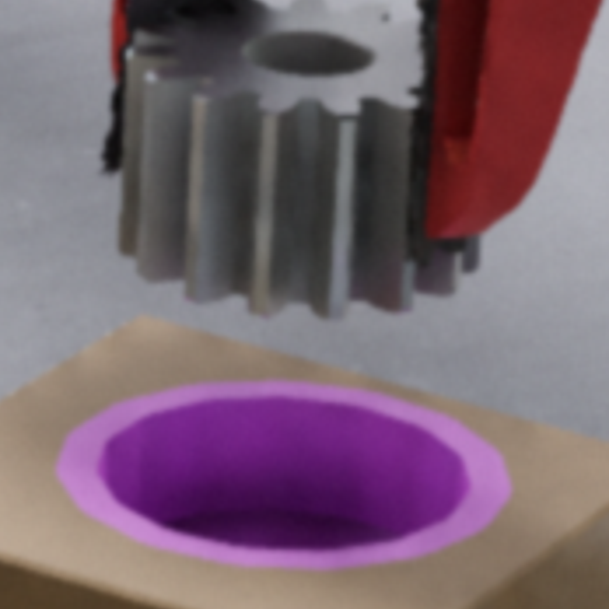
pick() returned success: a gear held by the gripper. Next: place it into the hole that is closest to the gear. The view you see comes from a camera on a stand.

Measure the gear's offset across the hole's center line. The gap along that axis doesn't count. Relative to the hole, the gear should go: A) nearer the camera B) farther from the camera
A

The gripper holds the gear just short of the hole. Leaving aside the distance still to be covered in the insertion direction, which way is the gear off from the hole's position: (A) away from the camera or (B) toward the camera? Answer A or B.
A
